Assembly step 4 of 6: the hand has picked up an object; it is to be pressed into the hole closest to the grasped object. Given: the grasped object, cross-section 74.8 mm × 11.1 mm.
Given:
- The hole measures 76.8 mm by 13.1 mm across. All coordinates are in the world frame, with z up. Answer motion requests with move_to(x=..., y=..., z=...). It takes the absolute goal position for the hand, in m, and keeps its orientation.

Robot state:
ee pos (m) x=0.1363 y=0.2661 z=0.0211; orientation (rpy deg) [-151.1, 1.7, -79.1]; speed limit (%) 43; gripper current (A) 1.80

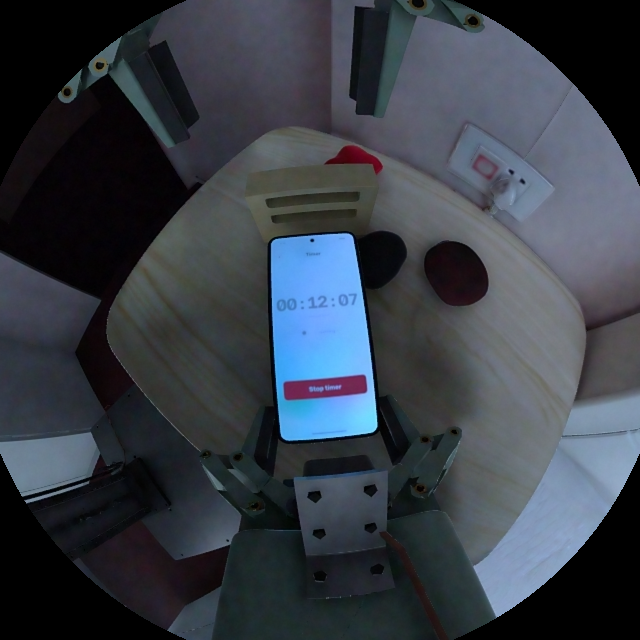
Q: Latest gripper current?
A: 1.80 A
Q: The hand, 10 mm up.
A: move_to(x=0.1363, y=0.2661, z=0.0311)
